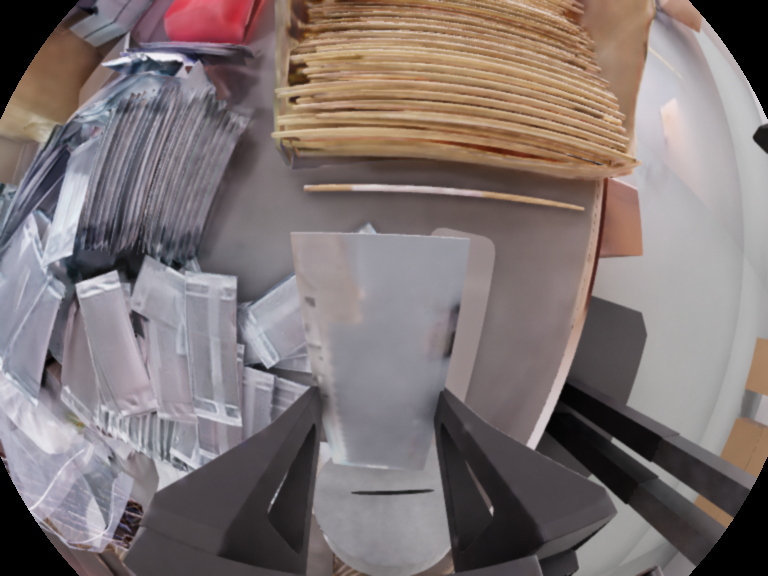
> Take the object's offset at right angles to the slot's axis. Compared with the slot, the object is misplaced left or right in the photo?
Left
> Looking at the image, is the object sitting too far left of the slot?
Yes
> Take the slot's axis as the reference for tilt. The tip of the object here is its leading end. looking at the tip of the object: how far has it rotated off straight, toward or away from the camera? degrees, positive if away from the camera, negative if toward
+6°
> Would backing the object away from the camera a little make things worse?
Yes
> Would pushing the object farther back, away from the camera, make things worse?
Yes
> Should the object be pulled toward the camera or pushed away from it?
pulled
